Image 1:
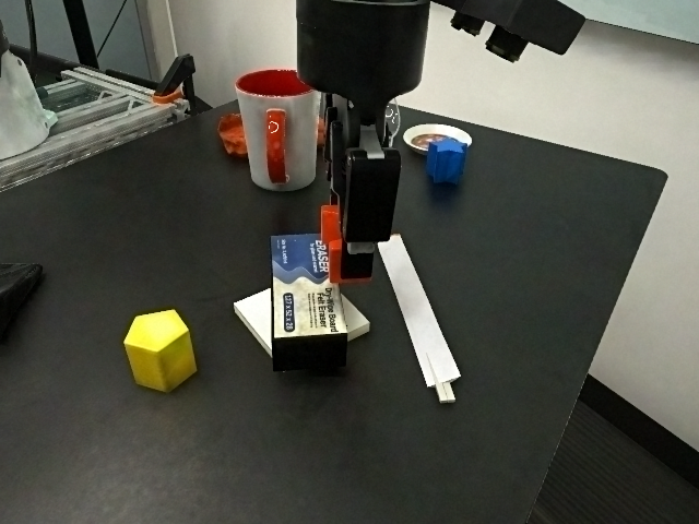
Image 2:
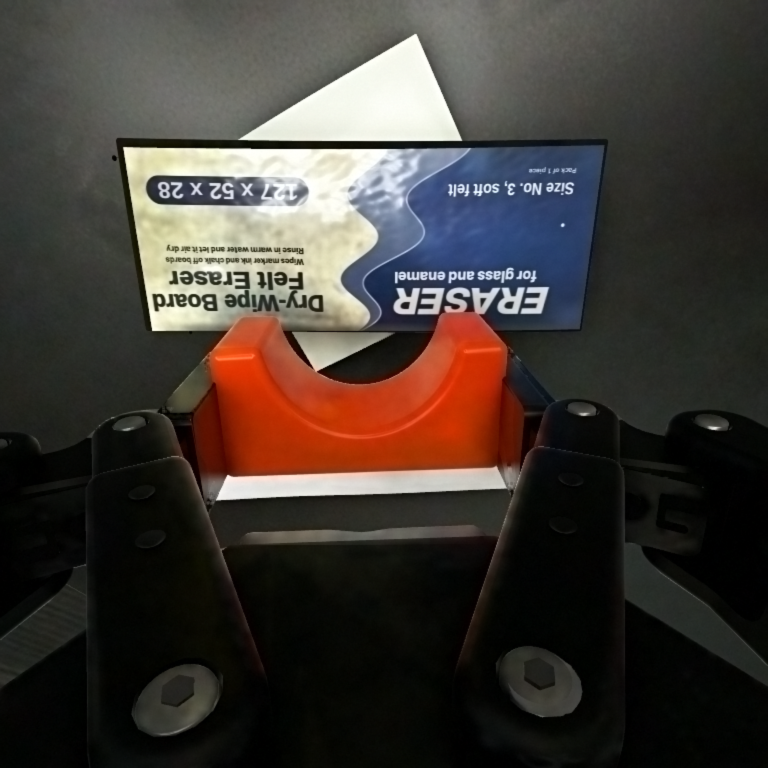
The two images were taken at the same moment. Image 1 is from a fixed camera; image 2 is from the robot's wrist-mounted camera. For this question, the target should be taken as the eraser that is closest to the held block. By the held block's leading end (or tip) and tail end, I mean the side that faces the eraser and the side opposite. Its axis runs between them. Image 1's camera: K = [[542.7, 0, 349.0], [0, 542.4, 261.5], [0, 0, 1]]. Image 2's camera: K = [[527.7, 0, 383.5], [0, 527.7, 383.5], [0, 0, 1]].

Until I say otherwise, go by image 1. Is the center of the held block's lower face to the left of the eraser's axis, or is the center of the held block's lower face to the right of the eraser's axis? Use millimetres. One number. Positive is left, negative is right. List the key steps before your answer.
Leading end at (344, 258), eraser at (304, 279)
Gap along the axis ≈ 17.9 mm
Pushed straight on, it lands at (344, 278)
Its miss has a component of 39.8 px right
Scale that way ≈ 1.33 px/mm
Offset = 39.8 / 1.33 = 29.9 mm
Final answer: -29.9

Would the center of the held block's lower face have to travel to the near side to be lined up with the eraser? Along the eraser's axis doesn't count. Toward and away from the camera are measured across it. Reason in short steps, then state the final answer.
Leading end at (344, 258), eraser at (304, 279)
Gap along the axis ≈ 17.9 mm
Pushed straight on, it lands at (344, 278)
Its miss has a component of 1.7 px to the far side
Scale that way ≈ 0.81 px/mm
Offset = 1.7 / 0.81 = 2.1 mm
Final answer: Yes

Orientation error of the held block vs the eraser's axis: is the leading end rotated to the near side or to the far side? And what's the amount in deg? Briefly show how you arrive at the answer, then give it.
Leading end at (344, 258)
10 mm back along its center line: (345, 247)
If it were straight, that would be at (345, 247)
The difference has a component of 0.2 px to the far side
At about 0.78 px/mm, that's 0.2 / 0.78 = 0.3 mm
Its tail end leans asin(0.3 / 10) = 2° that way, so its leading end points to the near side
Final answer: Near side, 2°
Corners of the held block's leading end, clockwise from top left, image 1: (320, 237), (358, 236), (371, 282), (329, 284)
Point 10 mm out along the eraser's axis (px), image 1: (304, 269)
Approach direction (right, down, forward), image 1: [-0.02, 0.81, 0.59]
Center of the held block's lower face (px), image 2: (361, 367)
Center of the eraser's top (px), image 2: (362, 242)
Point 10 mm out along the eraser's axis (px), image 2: (362, 246)
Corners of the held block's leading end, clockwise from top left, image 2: (237, 315), (479, 310), (473, 415), (249, 422)
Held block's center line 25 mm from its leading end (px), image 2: (361, 406)
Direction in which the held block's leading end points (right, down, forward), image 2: [-0.05, -0.36, 0.93]
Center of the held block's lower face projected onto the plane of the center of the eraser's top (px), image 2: (361, 348)

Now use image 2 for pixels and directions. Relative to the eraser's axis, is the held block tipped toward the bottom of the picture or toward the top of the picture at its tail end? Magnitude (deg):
Down, 1°

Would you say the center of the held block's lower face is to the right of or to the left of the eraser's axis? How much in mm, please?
Left, 0.6 mm

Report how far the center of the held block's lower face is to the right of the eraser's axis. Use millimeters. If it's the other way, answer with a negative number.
-0.6

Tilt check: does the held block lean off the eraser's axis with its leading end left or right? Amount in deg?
Left, 1°
